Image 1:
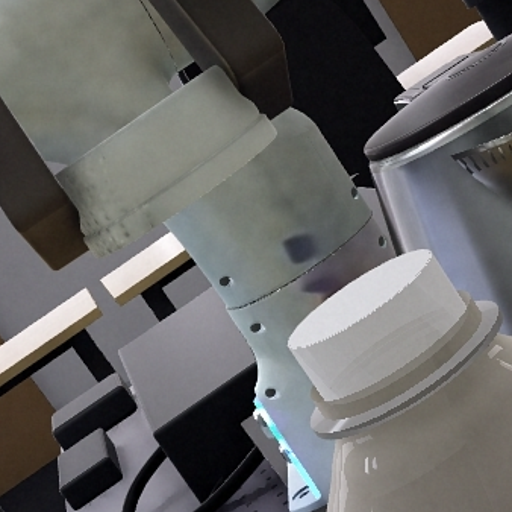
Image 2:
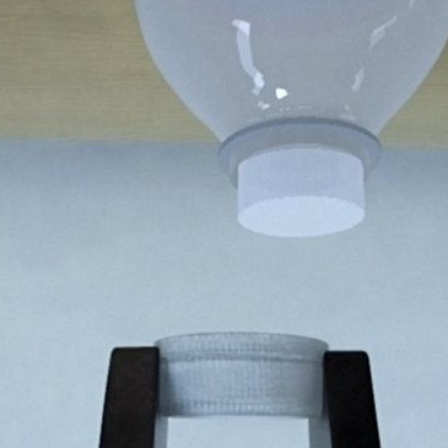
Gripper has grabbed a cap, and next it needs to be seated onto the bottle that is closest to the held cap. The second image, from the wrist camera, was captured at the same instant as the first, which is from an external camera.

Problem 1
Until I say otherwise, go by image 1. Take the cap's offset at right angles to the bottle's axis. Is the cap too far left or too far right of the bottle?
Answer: left
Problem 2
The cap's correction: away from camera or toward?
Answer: Toward the camera.
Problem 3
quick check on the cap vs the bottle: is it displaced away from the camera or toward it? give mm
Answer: away from the camera, 3.1 mm
